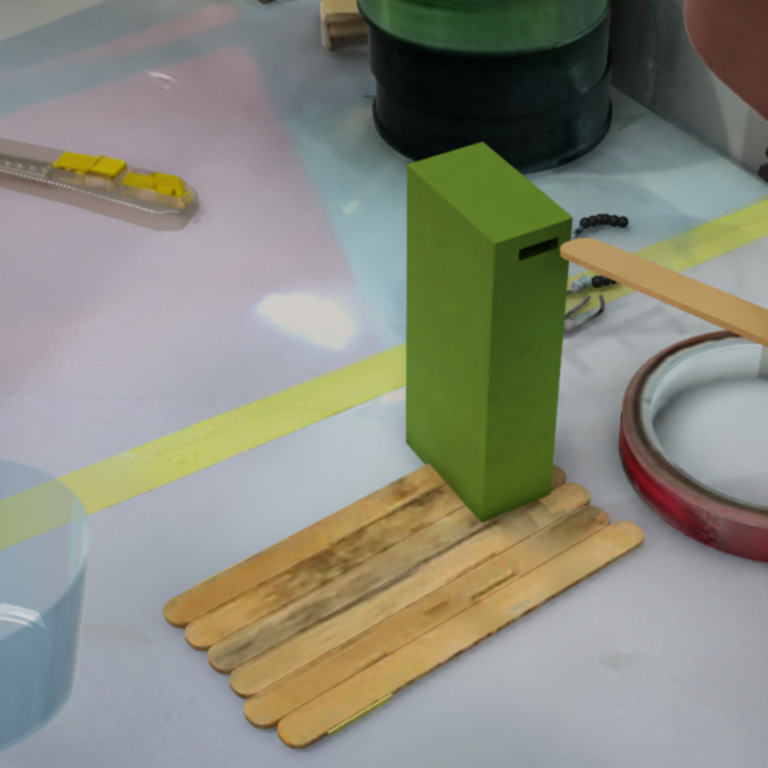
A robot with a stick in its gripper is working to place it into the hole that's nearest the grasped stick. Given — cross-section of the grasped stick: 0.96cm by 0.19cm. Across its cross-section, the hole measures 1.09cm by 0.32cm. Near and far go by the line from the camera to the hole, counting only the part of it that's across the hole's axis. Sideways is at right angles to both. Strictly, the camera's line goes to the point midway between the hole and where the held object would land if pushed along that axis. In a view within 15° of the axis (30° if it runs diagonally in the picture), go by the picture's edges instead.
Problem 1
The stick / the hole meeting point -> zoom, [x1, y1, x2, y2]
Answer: [470, 70, 740, 340]
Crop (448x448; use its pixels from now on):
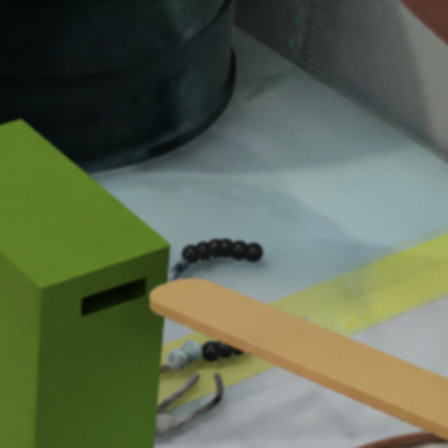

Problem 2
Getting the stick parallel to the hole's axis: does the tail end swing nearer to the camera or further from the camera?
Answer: further

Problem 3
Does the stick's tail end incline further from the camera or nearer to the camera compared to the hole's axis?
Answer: nearer

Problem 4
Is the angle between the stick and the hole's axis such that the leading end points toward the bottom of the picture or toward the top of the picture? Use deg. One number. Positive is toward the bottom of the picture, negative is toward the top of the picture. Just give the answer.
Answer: 11.8

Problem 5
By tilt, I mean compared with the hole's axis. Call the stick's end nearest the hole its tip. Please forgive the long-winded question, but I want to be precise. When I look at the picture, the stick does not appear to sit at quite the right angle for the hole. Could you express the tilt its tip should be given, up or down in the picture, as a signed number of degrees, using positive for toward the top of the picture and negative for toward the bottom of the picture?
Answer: +11.8°

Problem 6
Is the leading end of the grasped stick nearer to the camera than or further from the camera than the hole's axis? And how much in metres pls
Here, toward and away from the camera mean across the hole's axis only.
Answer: 0.0081 m nearer

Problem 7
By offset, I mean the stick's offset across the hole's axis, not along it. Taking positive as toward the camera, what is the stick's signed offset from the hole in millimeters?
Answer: +8.1 mm

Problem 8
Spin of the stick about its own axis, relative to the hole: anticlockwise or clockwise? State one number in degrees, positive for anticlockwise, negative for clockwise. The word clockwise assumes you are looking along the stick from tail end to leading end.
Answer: -1.2

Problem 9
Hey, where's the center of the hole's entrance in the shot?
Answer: (113, 296)

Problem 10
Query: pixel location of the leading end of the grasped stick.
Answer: (165, 289)

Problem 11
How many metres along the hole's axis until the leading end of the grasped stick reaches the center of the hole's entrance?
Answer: 0.0136 m

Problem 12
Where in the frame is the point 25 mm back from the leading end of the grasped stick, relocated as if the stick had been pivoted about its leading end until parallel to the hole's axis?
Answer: (274, 383)

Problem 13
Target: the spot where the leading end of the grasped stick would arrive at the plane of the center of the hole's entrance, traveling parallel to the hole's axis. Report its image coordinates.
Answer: (109, 241)

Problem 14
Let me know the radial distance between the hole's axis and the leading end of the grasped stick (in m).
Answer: 0.0097
